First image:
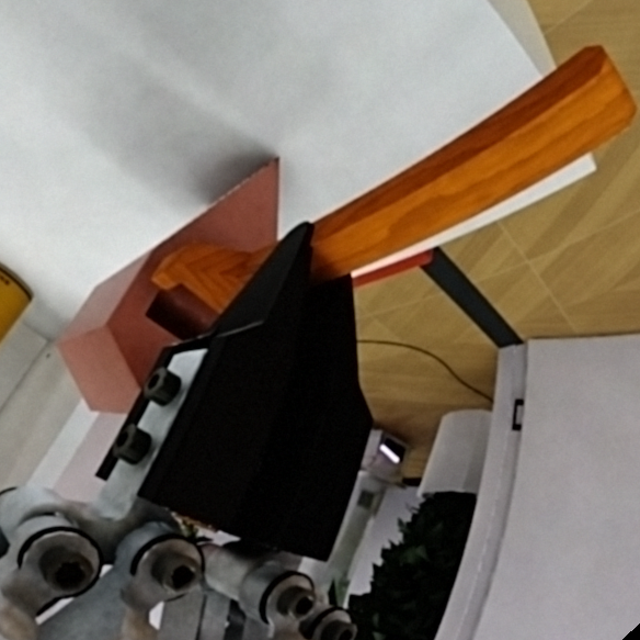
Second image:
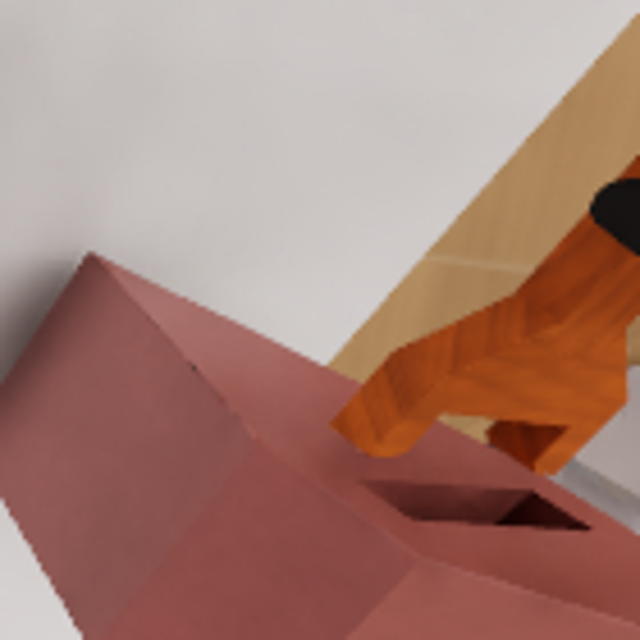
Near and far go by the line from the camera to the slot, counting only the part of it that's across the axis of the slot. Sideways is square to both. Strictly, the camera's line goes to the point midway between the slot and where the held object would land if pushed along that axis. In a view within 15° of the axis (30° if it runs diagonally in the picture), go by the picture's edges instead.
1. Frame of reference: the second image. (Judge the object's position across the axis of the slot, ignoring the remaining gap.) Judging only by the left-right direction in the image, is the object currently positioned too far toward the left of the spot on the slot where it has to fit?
Yes
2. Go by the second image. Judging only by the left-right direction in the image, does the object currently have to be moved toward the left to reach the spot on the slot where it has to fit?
No
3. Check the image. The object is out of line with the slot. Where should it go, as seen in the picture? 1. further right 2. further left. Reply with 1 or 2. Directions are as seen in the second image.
1
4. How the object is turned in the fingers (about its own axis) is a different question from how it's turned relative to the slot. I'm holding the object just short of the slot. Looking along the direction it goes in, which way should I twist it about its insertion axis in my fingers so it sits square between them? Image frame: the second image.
Counterclockwise
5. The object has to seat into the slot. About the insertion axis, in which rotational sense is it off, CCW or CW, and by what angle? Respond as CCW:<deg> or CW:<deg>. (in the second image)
CW:4
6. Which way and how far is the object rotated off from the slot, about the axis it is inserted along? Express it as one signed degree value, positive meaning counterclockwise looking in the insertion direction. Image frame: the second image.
-4°
